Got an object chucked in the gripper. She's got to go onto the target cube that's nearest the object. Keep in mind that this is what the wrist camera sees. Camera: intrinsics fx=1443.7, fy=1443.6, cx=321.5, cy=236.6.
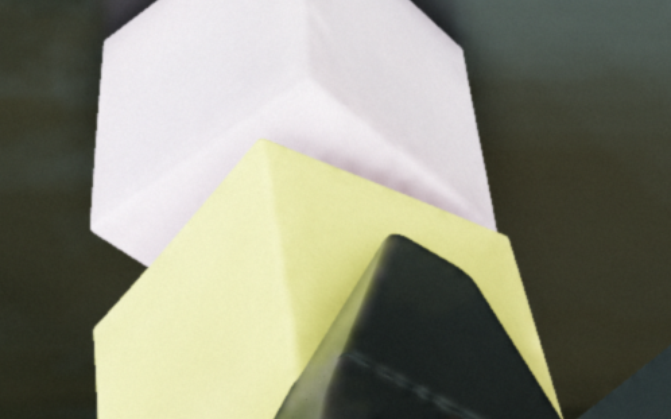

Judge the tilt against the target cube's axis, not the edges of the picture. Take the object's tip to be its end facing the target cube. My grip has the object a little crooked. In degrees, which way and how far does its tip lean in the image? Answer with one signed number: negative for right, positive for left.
5°
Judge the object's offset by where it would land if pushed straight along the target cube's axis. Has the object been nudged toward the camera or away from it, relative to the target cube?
Toward it
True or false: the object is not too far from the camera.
True
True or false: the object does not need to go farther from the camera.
False
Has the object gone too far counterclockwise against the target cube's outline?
Yes
